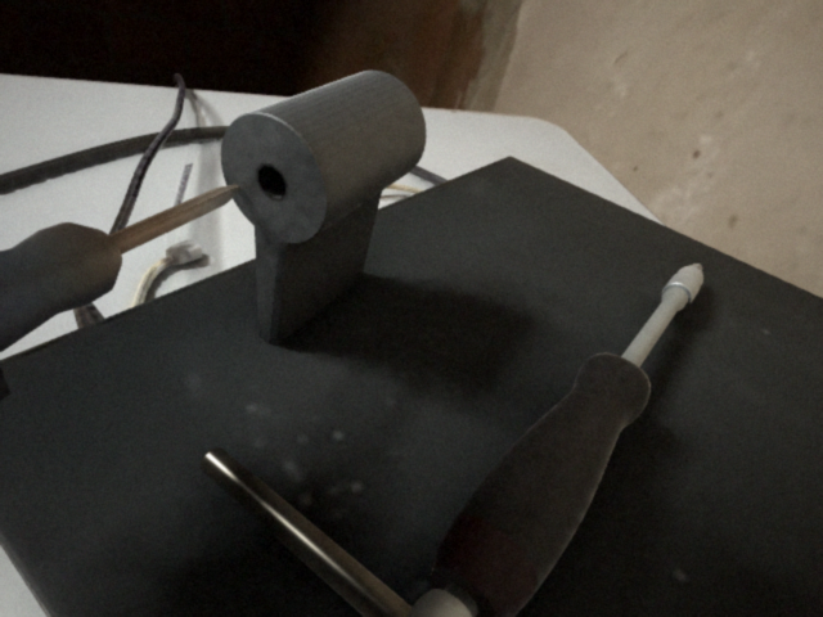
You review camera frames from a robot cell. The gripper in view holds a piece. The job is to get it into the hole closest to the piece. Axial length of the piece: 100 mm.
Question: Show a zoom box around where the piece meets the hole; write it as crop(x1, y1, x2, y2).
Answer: crop(130, 110, 300, 280)
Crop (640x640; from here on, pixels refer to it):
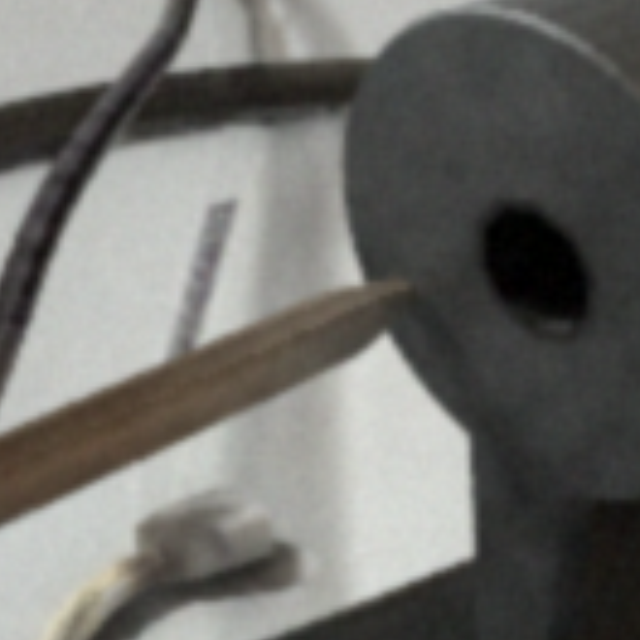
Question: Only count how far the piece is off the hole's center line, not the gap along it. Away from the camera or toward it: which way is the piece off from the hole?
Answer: away
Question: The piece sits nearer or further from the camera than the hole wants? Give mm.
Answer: Further, 10.7 mm.
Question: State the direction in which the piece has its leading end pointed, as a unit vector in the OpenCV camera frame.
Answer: [0.42, -0.48, 0.77]
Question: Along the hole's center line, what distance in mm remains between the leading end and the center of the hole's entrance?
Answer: 0.1 mm
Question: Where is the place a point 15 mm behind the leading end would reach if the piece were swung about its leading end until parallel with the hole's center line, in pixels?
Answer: (221,384)
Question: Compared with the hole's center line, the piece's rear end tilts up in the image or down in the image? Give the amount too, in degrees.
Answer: 0.7 degrees up
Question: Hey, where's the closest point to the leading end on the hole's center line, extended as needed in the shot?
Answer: (533,272)
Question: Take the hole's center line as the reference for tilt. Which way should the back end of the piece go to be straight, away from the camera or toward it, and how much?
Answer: Away from the camera, 4.2 degrees.
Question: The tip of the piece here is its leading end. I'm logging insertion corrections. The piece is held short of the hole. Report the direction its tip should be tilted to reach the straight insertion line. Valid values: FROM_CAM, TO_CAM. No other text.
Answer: TO_CAM
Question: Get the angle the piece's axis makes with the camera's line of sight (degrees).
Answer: 46.4
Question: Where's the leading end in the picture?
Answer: (409,292)
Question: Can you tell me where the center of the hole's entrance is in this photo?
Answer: (535,271)
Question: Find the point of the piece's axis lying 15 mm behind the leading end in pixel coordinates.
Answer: (231,376)
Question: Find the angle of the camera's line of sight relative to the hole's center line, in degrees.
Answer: 47.5
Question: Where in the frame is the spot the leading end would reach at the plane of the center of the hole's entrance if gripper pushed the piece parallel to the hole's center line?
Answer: (410,291)
